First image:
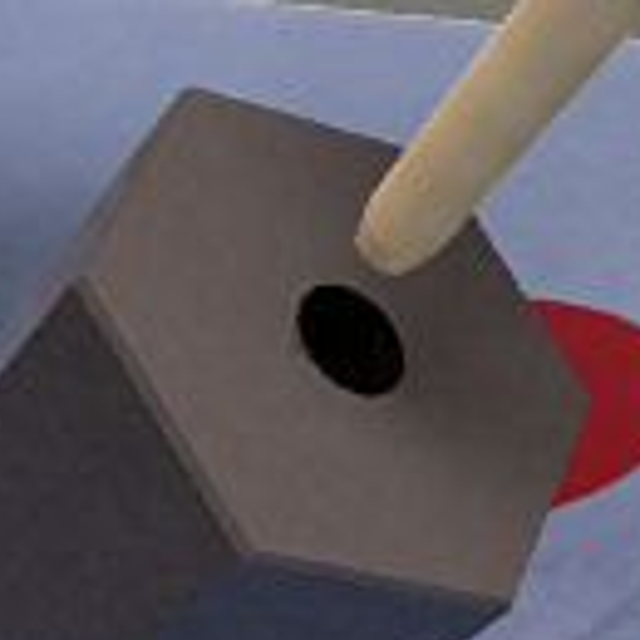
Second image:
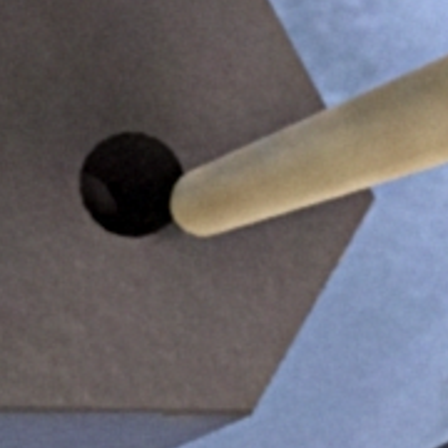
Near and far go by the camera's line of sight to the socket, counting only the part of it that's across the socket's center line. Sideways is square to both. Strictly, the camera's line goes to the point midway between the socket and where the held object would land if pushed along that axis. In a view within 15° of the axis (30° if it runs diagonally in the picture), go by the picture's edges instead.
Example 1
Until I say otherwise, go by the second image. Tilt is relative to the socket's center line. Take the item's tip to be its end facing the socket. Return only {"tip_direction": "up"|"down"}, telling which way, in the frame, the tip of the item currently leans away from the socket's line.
{"tip_direction": "up"}
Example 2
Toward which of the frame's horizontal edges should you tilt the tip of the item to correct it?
Toward the bottom edge
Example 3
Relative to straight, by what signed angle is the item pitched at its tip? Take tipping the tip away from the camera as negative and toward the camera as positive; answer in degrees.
-4.8°
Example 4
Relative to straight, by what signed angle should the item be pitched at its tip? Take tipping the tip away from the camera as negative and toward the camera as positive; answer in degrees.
+4.8°
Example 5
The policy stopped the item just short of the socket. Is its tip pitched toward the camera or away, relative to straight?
Its tip is pitched away from the camera.
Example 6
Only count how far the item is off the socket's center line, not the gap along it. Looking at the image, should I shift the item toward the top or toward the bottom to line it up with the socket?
Shift it toward the top of the image.
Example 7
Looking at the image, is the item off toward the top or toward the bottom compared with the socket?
It's off toward the bottom of the image.
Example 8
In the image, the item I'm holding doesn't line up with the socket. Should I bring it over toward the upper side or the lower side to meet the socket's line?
upper
